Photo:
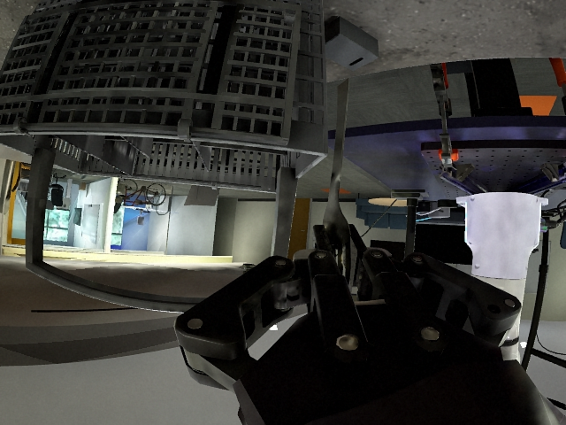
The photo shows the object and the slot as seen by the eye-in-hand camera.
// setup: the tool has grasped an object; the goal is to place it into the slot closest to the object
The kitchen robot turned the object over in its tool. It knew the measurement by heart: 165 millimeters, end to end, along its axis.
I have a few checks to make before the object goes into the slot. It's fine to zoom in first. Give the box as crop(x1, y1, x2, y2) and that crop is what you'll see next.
crop(290, 20, 400, 130)
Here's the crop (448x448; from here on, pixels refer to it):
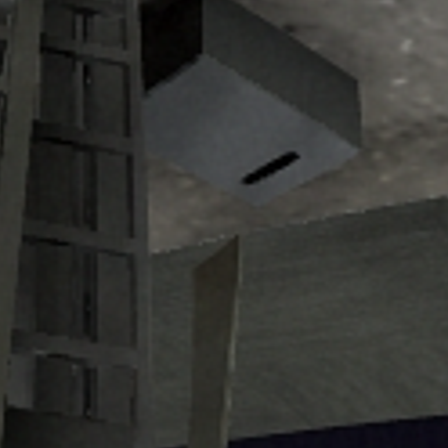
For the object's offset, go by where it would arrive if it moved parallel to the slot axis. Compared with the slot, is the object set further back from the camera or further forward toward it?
Further back
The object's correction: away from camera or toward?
Toward the camera.
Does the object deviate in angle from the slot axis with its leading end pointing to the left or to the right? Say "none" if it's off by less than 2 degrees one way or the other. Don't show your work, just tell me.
none
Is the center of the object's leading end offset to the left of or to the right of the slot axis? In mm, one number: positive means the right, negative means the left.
-10.0
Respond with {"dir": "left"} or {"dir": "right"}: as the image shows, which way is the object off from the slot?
{"dir": "left"}
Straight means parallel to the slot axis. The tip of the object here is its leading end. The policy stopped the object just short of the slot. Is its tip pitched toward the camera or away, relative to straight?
Its tip is pitched away from the camera.
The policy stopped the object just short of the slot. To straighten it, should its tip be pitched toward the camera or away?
Its tip should be pitched toward the camera.
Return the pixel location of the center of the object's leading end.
(218, 252)
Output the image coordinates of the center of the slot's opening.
(269, 169)
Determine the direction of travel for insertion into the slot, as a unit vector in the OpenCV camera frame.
[0.09, -0.99, 0.07]
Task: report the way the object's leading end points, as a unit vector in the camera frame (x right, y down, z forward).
[0.14, -0.92, 0.37]
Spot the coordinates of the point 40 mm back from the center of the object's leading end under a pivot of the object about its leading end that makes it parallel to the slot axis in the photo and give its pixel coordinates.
(213, 432)
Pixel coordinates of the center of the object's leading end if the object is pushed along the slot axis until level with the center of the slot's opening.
(218, 208)
